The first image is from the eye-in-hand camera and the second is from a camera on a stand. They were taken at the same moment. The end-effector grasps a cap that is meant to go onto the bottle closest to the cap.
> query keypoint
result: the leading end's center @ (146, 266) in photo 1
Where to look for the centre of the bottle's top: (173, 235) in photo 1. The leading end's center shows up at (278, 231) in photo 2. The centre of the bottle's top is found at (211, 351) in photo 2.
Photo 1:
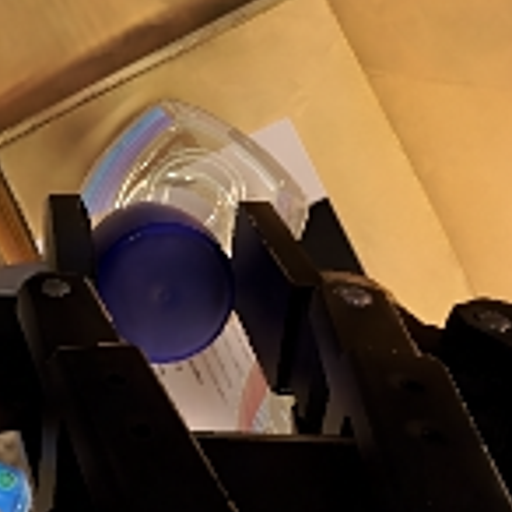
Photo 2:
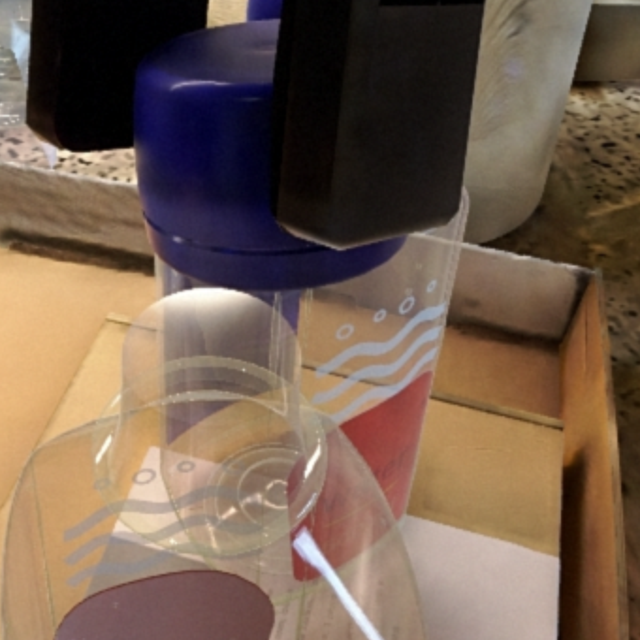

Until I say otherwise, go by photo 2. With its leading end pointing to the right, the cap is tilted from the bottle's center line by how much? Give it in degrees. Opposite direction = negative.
+6

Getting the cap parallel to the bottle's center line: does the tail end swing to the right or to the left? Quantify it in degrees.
6 degrees right
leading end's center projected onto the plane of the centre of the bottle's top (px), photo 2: (270, 350)
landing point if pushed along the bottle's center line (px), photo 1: (152, 256)
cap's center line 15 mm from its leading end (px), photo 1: (158, 286)

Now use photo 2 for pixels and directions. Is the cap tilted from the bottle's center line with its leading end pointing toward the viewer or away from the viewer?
toward

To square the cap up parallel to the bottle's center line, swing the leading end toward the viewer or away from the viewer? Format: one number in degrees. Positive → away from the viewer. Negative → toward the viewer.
+15
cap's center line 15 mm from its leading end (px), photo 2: (271, 107)

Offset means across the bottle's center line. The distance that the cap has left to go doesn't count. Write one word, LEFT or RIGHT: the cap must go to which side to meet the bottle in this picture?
LEFT

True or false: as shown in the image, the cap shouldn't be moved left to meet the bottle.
False
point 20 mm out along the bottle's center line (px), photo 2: (214, 229)
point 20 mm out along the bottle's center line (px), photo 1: (169, 243)

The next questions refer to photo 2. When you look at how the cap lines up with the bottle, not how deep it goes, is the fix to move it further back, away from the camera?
No

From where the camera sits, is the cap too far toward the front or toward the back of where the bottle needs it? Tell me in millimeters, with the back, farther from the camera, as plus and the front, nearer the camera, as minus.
+0.8 mm

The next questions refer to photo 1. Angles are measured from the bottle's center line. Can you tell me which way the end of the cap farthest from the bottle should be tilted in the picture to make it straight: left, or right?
Left

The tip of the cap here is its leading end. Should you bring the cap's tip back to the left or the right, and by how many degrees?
The right, 14°
